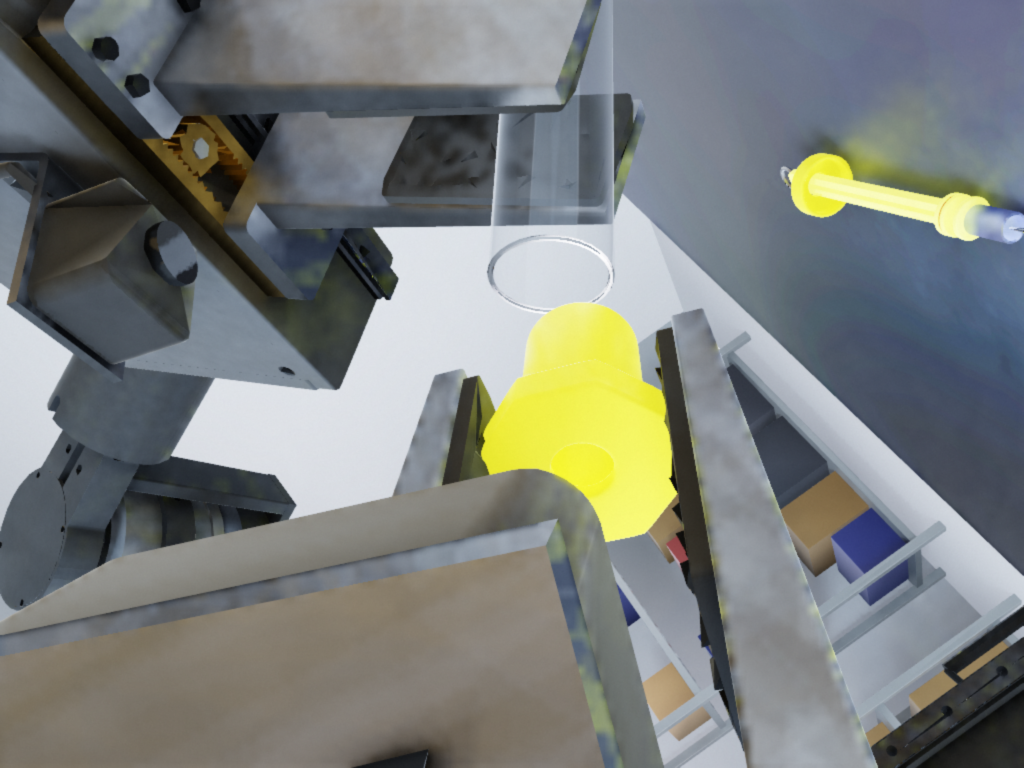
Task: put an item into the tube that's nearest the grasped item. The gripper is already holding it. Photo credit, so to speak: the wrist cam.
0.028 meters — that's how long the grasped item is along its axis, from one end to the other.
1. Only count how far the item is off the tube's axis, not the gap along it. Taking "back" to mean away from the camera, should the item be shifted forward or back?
forward

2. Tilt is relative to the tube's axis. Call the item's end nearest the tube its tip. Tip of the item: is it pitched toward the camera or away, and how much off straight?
Away, 28°

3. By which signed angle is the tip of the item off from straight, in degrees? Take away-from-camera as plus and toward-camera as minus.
+28°

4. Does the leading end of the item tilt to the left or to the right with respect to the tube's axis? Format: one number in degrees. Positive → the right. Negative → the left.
0
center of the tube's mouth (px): (550, 278)
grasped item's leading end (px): (581, 350)
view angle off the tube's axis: 53°
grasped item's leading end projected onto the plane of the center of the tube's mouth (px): (582, 286)
